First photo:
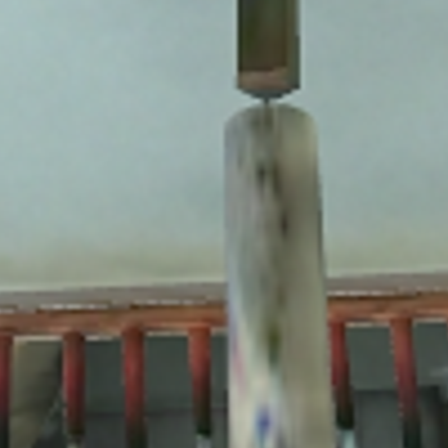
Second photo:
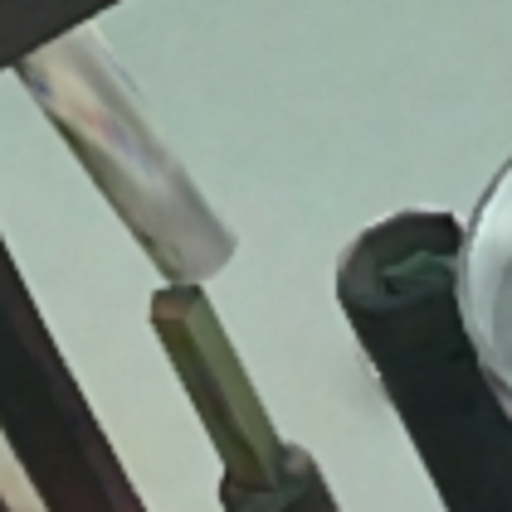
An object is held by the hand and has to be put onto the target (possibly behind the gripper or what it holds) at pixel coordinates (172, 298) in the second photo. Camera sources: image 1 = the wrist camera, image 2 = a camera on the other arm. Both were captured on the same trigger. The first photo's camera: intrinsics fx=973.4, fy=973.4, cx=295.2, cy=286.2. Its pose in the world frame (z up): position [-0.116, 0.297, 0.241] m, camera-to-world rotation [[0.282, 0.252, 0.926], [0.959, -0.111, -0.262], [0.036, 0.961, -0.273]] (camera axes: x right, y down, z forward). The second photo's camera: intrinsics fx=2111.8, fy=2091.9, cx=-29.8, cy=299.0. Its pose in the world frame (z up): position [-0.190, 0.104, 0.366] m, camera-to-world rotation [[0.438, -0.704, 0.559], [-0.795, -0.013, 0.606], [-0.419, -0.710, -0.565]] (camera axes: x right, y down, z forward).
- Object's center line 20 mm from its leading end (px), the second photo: [134, 162]
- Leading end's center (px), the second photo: [198, 252]
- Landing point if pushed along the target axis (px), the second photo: [203, 264]
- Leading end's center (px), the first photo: [270, 129]
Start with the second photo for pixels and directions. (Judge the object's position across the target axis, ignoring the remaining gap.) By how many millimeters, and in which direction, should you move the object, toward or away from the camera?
4 mm toward the camera
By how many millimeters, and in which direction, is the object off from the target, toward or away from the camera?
4 mm away from the camera
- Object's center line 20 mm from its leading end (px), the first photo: [275, 266]
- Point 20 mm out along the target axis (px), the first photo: [273, 237]
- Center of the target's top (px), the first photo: [268, 88]
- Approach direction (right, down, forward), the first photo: [-0.04, -0.96, 0.27]
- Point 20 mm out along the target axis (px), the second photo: [119, 196]
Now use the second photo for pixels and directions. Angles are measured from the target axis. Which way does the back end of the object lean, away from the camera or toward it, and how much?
Toward the camera, 4 degrees.
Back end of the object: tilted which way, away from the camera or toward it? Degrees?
Toward the camera, 4°
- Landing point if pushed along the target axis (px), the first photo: [270, 114]
